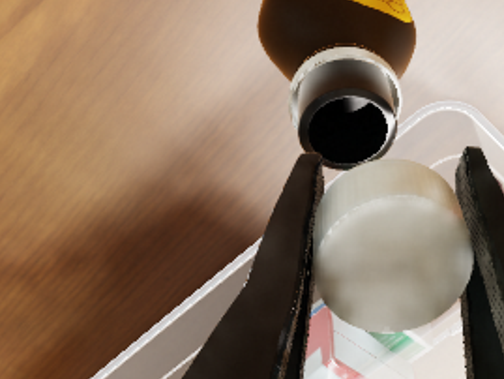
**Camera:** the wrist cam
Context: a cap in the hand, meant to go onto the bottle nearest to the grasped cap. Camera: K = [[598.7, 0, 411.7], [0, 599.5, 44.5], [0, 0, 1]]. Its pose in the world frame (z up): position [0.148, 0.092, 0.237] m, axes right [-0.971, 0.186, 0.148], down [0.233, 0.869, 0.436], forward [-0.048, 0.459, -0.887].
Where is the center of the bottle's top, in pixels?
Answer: (348, 131)
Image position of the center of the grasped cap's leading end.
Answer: (388, 226)
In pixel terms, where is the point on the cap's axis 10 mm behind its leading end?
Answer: (393, 255)
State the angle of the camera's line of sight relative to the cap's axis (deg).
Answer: 32
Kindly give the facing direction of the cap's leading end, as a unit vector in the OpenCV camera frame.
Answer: [-0.13, -0.26, 0.96]
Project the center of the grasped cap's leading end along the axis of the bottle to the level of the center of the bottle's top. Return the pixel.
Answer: (374, 139)
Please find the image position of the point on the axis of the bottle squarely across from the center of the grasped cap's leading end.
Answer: (356, 218)
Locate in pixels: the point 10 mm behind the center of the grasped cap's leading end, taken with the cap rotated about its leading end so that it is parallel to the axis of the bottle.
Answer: (394, 263)
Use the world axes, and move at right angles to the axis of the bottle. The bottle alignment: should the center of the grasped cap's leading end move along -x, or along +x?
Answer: +x
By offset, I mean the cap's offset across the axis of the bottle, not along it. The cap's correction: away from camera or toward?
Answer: Toward the camera.
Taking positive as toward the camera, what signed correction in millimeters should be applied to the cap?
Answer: +3.5 mm
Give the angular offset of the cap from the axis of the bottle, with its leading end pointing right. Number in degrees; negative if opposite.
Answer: 0
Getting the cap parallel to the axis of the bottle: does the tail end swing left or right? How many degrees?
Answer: 0 deg
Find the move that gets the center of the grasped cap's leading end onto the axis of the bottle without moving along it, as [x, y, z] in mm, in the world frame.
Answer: [5.7, -4.2, 0.0]
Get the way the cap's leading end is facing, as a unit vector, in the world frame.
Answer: [0.02, 0.19, -0.98]
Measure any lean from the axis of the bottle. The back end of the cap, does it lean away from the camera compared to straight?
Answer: No
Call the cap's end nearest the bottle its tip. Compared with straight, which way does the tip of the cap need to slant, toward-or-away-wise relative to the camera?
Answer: Toward the camera
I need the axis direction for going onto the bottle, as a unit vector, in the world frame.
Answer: [0.00, 0.00, -1.00]
